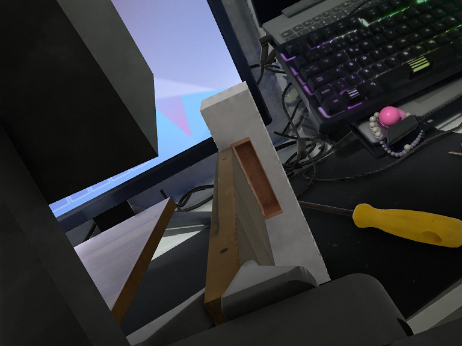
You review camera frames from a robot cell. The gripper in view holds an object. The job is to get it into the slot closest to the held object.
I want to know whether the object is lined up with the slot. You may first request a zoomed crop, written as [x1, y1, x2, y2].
[90, 66, 370, 346]
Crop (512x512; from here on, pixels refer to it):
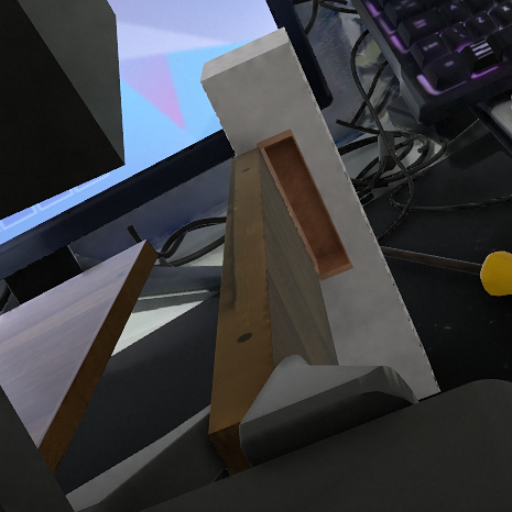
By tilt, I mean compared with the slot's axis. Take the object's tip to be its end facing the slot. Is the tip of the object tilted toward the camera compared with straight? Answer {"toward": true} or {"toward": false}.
{"toward": false}
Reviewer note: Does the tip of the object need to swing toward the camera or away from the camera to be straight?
The tip needs to swing 6° toward the camera.
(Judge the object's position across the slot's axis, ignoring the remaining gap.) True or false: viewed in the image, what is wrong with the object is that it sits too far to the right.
False
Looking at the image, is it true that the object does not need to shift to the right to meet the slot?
No
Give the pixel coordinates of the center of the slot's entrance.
(306, 207)
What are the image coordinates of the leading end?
(275, 219)
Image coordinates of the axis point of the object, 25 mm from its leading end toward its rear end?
(278, 238)
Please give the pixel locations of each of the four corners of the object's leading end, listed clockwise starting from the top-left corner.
(230, 158), (258, 146), (318, 277), (291, 288)
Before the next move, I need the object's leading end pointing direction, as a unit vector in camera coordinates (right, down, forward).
[-0.01, -0.28, 0.96]
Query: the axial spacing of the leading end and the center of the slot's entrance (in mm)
10
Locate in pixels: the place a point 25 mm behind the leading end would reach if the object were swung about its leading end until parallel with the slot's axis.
(278, 243)
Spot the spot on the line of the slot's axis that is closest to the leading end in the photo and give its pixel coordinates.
(307, 216)
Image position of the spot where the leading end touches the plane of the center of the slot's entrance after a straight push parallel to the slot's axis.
(275, 210)
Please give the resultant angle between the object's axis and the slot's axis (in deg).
6
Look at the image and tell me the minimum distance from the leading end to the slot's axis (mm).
14
